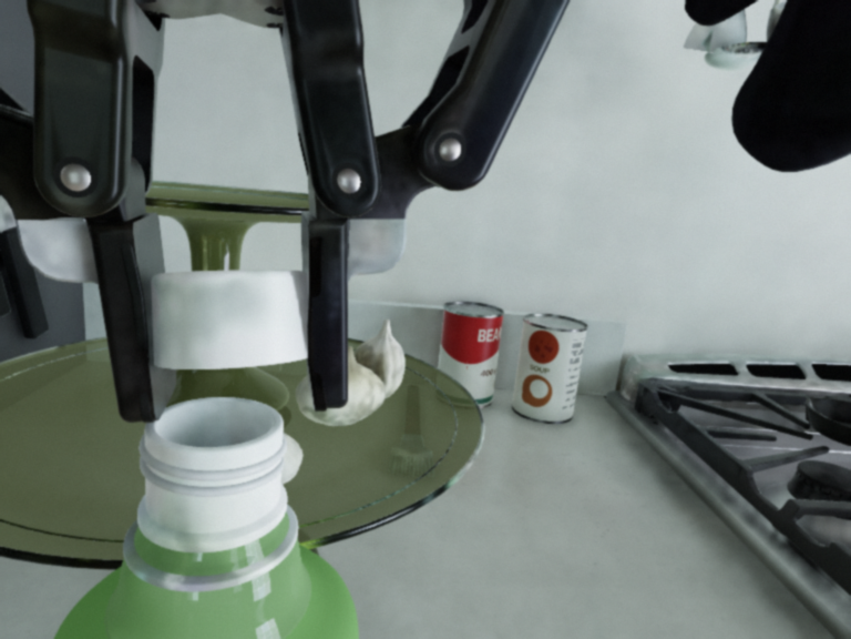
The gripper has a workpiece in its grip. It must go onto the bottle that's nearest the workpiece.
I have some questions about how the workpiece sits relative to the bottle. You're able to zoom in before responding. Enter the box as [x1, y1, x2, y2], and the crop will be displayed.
[90, 160, 410, 480]
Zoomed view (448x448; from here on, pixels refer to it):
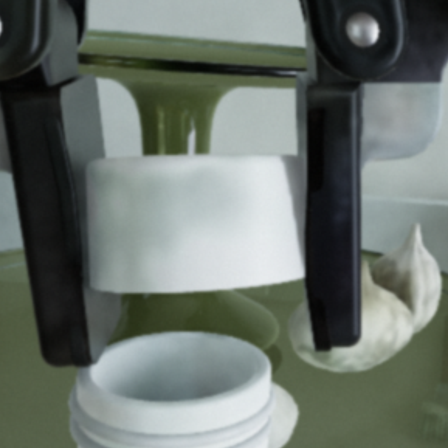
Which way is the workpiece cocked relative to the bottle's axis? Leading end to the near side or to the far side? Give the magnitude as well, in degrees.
Near side, 12°
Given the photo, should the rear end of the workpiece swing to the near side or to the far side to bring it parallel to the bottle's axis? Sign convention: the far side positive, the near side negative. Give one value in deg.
-12
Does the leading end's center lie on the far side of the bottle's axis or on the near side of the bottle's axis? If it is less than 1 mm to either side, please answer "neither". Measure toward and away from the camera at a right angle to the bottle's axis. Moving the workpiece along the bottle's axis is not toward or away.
Far side
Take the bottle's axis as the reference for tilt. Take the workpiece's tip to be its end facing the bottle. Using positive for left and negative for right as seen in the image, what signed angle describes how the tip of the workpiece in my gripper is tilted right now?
-3°
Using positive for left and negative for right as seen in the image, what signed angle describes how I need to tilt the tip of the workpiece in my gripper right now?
3°
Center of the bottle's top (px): (177, 364)
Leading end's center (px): (206, 277)
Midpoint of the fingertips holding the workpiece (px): (213, 330)
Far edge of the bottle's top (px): (179, 329)
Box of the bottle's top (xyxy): [76, 330, 271, 406]
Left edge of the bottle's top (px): (76, 369)
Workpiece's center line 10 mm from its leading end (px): (203, 207)
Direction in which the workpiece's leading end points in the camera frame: [0.03, 1.00, 0.06]
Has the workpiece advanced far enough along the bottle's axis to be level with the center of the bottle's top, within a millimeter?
No
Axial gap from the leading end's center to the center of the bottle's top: 12.2 mm
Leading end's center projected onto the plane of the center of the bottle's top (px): (205, 357)
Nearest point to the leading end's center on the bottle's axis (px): (178, 282)
